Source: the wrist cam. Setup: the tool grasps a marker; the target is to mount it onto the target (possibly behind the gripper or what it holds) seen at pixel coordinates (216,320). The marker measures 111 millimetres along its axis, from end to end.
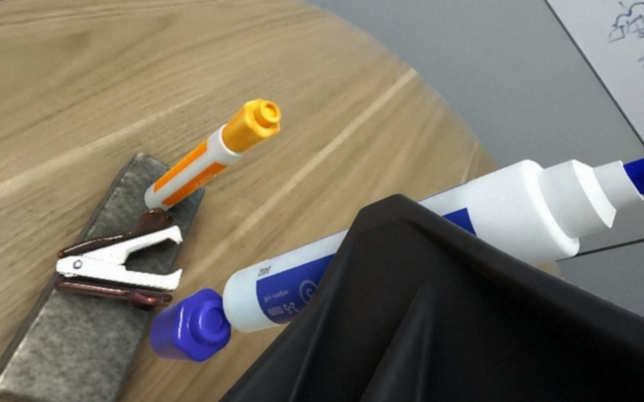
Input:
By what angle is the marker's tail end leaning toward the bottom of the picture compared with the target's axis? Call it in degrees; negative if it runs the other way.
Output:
-0.2
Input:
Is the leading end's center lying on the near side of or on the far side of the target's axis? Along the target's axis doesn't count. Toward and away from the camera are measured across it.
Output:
Far side
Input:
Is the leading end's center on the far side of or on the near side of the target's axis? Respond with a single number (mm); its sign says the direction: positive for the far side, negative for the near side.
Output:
9
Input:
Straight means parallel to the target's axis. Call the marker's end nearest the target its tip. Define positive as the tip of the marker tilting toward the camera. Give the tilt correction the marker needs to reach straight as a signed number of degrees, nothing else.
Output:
-3.8
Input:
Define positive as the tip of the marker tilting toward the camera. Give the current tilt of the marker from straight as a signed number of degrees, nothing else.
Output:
3.8
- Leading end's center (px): [247, 299]
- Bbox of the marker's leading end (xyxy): [222, 269, 269, 332]
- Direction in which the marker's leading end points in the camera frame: [-0.71, 0.45, 0.54]
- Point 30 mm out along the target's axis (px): [276, 303]
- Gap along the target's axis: 4 mm
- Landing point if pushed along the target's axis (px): [240, 301]
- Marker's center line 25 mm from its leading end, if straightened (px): [297, 284]
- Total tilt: 3.8°
